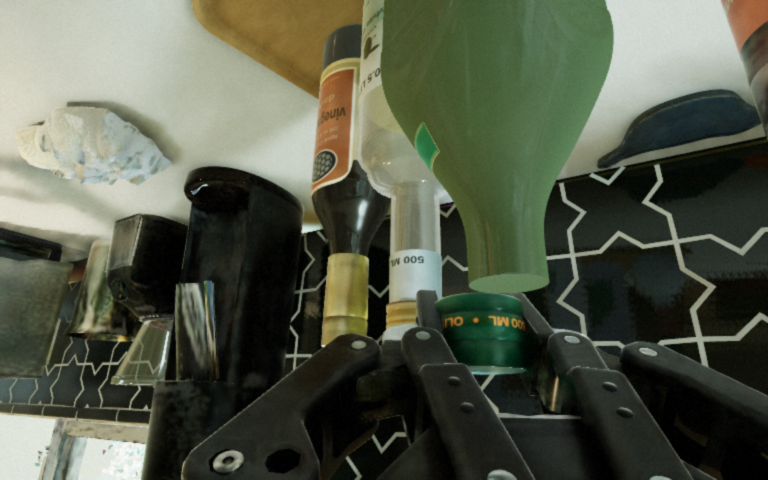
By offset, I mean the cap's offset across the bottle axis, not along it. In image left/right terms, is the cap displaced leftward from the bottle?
Yes

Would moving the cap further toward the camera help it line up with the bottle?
Yes

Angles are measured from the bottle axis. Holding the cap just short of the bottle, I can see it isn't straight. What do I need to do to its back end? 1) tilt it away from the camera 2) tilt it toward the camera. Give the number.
1

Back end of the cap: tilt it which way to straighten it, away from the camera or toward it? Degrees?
Away from the camera, 2°
